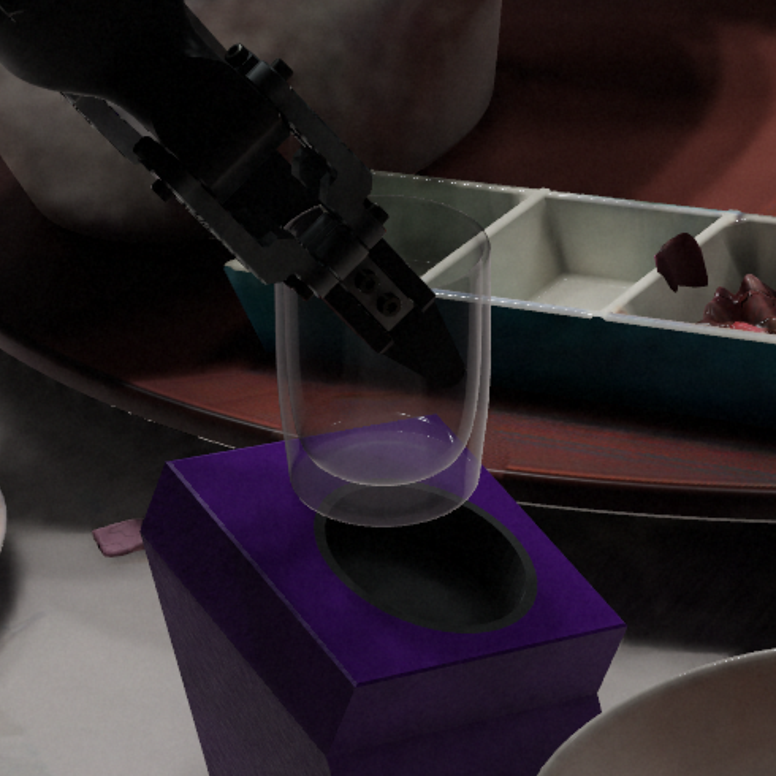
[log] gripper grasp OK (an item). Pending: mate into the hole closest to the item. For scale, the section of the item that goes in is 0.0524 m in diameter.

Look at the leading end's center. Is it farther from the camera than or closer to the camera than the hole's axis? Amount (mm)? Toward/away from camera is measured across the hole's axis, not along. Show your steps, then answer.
Leading end at (384, 478), hole at (426, 554)
Gap along the axis ≈ 7.9 mm
Pushed straight in, it lands at (375, 501)
Its miss has a component of 29.5 px farther from the camera
Scale that way ≈ 2.23 px/mm
Offset = 29.5 / 2.23 = 13.2 mm
=> Farther, 13.2 mm
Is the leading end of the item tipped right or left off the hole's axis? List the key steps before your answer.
Leading end at (384, 478)
30 mm back along its center line: (383, 378)
If it were straight, that would be at (421, 388)
The difference has a component of 38.6 px left
At about 3.92 px/mm, that's 38.6 / 3.92 = 9.8 mm
Its tail end leans asin(9.8 / 30) = 19° that way, so its leading end points right
=> Right
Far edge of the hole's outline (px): (448, 498)
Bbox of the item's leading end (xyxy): [289, 429, 479, 529]
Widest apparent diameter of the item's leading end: 189 px
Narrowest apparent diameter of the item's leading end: 99 px
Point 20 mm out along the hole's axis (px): (450, 495)
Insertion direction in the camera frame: [-0.33, 0.78, 0.54]
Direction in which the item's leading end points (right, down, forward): [-0.01, 0.86, 0.50]
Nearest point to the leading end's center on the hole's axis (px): (435, 531)
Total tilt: 19°
